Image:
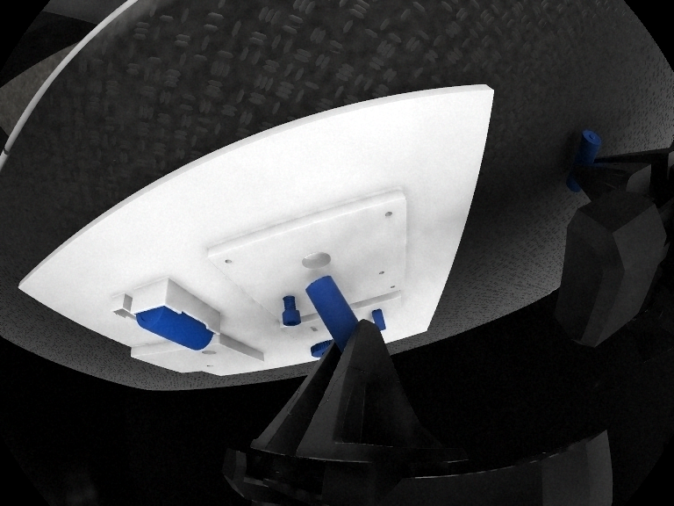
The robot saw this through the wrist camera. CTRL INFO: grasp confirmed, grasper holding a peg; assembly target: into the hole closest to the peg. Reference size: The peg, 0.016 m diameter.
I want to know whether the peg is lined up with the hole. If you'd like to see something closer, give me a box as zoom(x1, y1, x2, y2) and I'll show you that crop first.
zoom(250, 200, 420, 370)
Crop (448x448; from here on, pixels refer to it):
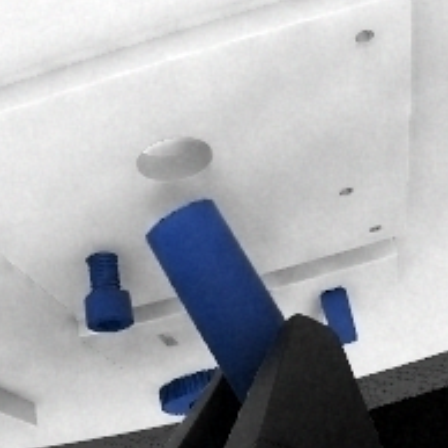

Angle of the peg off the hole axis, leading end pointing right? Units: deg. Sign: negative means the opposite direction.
-19

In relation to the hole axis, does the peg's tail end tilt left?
No

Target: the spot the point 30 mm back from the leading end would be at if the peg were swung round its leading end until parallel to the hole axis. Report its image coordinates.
[204, 359]

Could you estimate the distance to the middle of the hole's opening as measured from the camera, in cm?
15.5 cm

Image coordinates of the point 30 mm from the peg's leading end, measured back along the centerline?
[254, 346]

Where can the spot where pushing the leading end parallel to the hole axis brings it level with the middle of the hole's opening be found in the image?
[166, 147]

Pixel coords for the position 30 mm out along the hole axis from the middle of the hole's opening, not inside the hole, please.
[197, 283]

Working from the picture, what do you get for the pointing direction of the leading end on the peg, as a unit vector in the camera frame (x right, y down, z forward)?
[-0.51, -0.81, 0.29]

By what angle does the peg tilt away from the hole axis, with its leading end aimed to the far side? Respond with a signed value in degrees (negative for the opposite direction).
-14

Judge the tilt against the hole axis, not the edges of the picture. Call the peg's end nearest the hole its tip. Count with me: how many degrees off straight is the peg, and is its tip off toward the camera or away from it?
14 degrees, toward the camera.

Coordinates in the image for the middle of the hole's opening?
[174, 160]

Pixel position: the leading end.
[178, 218]

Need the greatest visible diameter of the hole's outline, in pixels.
77 px

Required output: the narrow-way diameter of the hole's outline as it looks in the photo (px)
42 px

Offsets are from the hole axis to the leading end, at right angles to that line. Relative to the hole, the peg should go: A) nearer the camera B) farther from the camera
B

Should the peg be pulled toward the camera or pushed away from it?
pushed

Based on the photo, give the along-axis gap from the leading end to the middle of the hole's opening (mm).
17.7 mm
